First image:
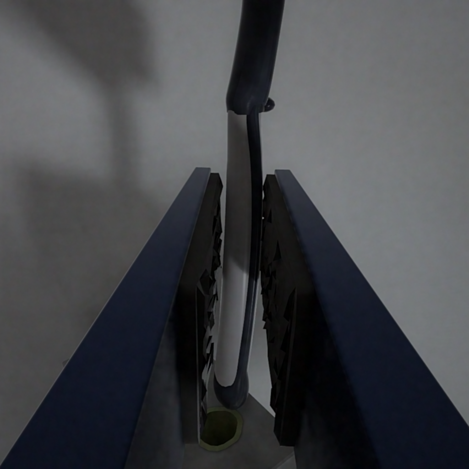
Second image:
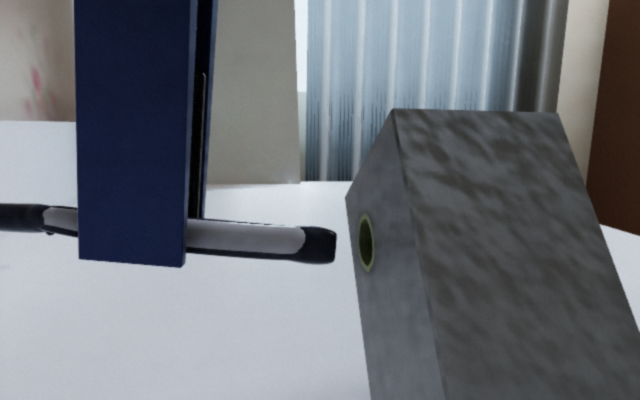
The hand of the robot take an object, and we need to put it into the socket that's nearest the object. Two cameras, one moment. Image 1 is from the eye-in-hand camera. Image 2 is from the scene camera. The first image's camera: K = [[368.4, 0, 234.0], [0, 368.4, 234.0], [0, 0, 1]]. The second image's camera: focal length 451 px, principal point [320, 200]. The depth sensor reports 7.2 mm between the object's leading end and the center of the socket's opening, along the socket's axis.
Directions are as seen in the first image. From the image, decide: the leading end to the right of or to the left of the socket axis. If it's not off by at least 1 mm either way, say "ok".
Right
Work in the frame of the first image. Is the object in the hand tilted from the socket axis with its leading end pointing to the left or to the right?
Left
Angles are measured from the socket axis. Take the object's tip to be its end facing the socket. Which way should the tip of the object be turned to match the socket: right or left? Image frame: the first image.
Right
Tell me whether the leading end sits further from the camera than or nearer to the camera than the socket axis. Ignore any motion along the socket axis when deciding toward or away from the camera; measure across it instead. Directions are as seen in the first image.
Further
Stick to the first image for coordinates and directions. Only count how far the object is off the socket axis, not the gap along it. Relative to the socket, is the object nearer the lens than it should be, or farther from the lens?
Farther
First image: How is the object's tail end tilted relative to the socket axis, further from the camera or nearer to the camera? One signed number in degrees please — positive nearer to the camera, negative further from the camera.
+7
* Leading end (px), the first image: [230, 399]
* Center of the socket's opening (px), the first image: [217, 426]
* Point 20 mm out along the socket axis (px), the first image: [204, 371]
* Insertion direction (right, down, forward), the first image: [0.16, 0.93, 0.33]
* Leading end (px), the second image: [335, 247]
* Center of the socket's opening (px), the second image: [365, 242]
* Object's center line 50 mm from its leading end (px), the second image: [158, 230]
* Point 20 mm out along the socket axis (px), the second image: [292, 244]
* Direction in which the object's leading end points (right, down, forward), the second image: [1.00, 0.10, 0.01]
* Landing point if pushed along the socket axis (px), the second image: [359, 246]
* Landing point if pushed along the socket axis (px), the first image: [234, 417]
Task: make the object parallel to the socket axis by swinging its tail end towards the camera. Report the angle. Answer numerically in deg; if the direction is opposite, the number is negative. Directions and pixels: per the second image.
+10
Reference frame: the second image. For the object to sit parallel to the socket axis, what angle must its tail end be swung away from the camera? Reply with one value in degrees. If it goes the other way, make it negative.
-10
